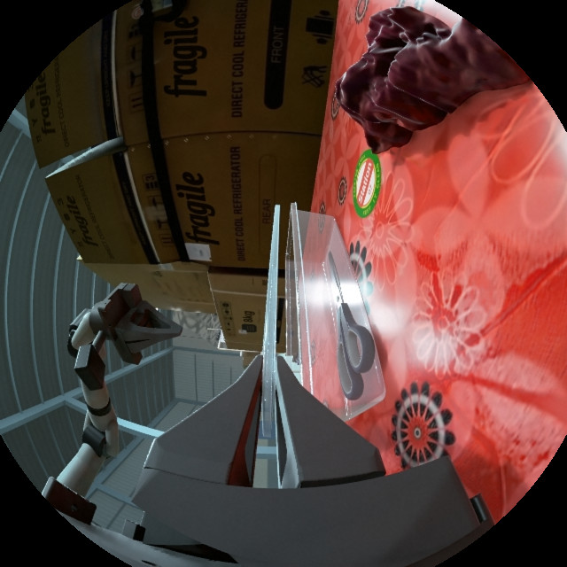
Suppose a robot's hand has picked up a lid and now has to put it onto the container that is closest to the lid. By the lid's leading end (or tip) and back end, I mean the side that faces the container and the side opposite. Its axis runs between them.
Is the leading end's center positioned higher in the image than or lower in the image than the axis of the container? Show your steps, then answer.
Leading end at (275, 291), container at (290, 300)
Gap along the axis ≈ 16.6 mm
Pushed straight on, it lands at (290, 291)
Its miss has a component of 8.7 px up in the image
Scale that way ≈ 0.89 px/mm
Offset = 8.7 / 0.89 = 9.8 mm
=> higher
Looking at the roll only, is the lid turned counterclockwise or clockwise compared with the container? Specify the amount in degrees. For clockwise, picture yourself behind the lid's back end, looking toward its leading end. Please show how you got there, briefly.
Across its leading end, its midline runs from (273, 326) to (278, 243)
Matched to the container, that would run from (274, 321) to (278, 248)
So it's rolled about 9° counterclockwise
=> counterclockwise, 9°
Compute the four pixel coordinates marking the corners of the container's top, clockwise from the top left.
(291, 200), (303, 420), (286, 436), (285, 260)
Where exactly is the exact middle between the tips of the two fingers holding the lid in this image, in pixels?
(269, 363)
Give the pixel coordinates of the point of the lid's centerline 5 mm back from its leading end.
(271, 290)
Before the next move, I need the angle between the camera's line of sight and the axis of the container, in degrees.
85°
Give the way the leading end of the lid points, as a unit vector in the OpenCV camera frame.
[1.00, 0.05, 0.04]
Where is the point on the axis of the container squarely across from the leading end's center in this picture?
(275, 299)
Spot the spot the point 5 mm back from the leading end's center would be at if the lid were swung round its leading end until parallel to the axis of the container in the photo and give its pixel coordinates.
(271, 290)
